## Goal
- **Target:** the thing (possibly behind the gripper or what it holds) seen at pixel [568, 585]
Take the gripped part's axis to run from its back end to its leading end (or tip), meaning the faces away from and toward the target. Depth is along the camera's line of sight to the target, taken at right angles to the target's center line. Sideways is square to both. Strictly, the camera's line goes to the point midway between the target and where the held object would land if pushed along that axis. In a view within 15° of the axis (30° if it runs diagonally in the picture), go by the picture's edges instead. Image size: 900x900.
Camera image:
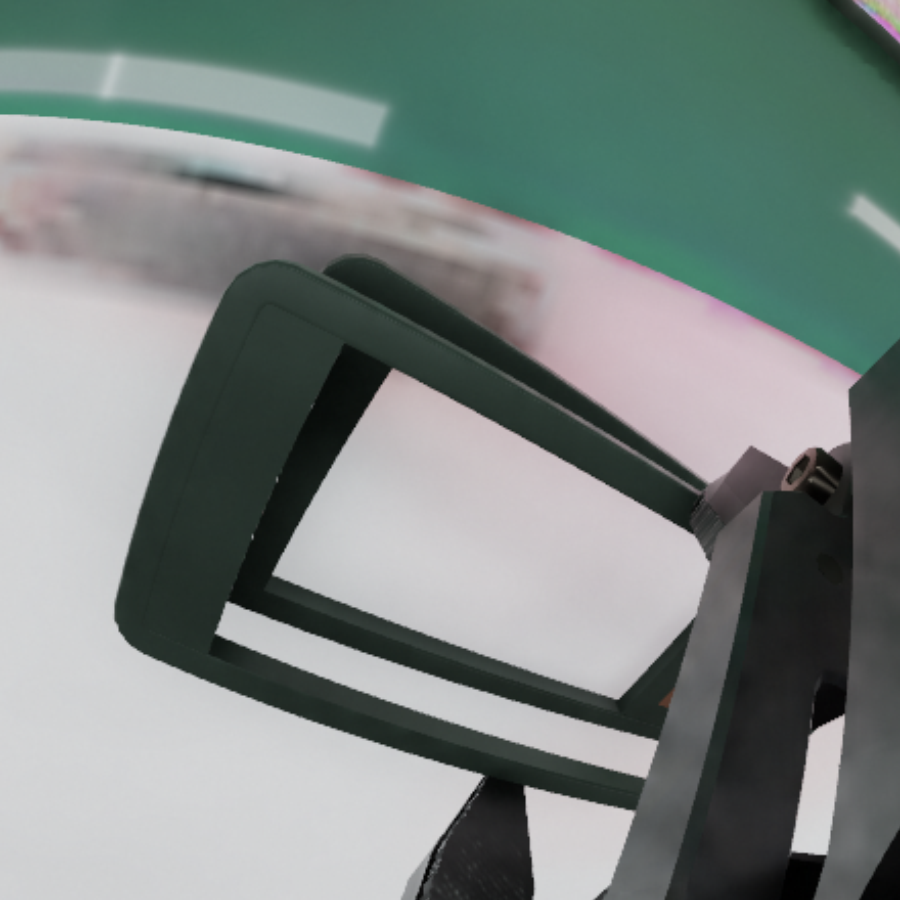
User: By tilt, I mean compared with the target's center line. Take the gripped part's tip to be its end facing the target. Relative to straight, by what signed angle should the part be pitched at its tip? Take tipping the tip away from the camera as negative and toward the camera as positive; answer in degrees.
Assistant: +8°
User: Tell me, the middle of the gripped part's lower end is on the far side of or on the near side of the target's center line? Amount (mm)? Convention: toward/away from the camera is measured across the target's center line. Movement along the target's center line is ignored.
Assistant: 8.5 mm to the near side
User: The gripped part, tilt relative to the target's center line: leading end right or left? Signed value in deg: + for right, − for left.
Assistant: +2
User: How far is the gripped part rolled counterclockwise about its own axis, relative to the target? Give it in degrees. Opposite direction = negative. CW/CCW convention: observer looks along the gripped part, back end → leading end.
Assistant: +3
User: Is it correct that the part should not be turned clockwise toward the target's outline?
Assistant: No
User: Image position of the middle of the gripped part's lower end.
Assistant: (559, 628)
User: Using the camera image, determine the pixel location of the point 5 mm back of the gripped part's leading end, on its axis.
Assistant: (565, 642)
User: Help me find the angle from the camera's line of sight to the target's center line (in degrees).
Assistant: 42
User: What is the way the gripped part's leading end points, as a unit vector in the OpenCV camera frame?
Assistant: [-0.23, -0.45, 0.86]
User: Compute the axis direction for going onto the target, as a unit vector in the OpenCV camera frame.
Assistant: [-0.31, -0.54, 0.78]
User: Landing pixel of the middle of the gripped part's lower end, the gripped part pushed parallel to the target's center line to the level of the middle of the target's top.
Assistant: (532, 572)
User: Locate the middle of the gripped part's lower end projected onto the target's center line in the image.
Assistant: (598, 639)
